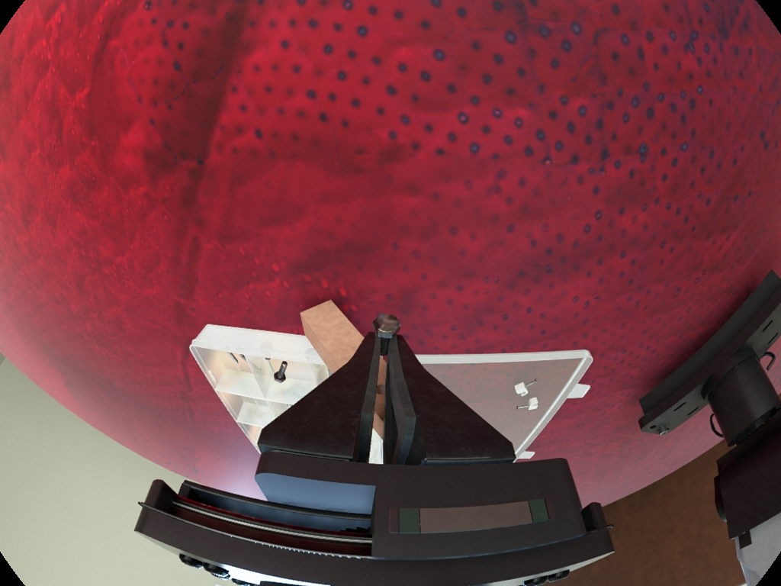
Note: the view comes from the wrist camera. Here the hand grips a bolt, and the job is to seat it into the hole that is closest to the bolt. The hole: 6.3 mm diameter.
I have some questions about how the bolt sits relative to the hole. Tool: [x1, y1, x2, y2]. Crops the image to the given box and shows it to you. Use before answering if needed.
[320, 280, 460, 420]
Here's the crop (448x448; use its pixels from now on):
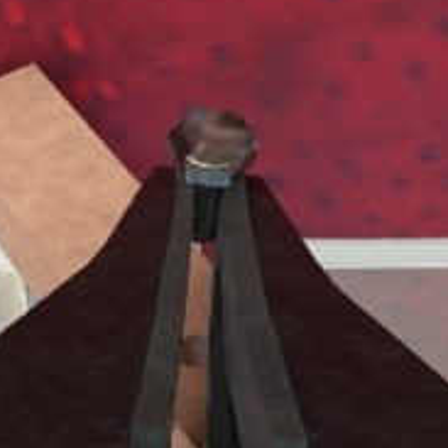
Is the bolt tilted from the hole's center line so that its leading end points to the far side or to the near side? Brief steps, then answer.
Leading end at (201, 231)
20 mm back along its center line: (213, 139)
If it were straight, that would be at (202, 127)
The difference has a component of 11.1 px to the near side
At about 5.74 px/mm, that's 11.1 / 5.74 = 1.9 mm
Its back end leans asin(1.9 / 20) = 5° that way, so its leading end points to the far side
=> Far side
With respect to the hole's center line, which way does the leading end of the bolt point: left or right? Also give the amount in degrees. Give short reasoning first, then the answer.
Leading end at (201, 231)
20 mm back along its center line: (213, 139)
If it were straight, that would be at (202, 127)
The difference has a component of 11.4 px right
At about 8.19 px/mm, that's 11.4 / 8.19 = 1.4 mm
Its back end leans asin(1.4 / 20) = 4° that way, so its leading end points left
=> 4° left
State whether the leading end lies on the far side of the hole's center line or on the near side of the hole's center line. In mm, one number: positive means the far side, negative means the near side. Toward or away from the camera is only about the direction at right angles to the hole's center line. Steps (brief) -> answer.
Leading end at (201, 231), hole at (196, 351)
Gap along the axis ≈ 26.1 mm
Pushed straight in, it lands at (200, 338)
Its miss has a component of 12.6 px to the far side
Scale that way ≈ 5.31 px/mm
Offset = 12.6 / 5.31 = 2.4 mm
=> +2.4
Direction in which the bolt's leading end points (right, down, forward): [-0.09, 0.70, 0.70]
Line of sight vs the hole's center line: 33°
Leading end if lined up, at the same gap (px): (196, 245)
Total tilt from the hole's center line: 7°
